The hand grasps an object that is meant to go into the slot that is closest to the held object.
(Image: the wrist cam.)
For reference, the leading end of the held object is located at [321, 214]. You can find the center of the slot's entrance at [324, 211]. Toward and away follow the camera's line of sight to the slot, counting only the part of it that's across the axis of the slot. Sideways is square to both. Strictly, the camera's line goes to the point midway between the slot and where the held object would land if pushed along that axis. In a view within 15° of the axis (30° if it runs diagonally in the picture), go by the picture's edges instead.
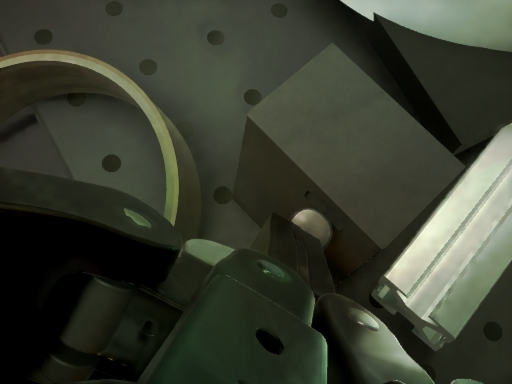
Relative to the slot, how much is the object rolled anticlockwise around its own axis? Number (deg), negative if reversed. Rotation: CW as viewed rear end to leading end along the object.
-8
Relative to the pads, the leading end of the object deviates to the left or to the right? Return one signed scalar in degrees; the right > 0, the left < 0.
+10
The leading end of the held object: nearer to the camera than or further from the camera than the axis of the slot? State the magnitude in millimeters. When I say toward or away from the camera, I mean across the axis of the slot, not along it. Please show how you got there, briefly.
Leading end at [321, 214], slot at [324, 211]
Gap along the axis ≈ 1.7 mm
Pushed straight in, it lands at [326, 209]
Its miss has a component of 2.6 px nearer to the camera
Scale that way ≈ 1.57 px/mm
Offset = 2.6 / 1.57 = 1.7 mm
=> Nearer, 1.7 mm
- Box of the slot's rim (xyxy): [304, 189, 345, 232]
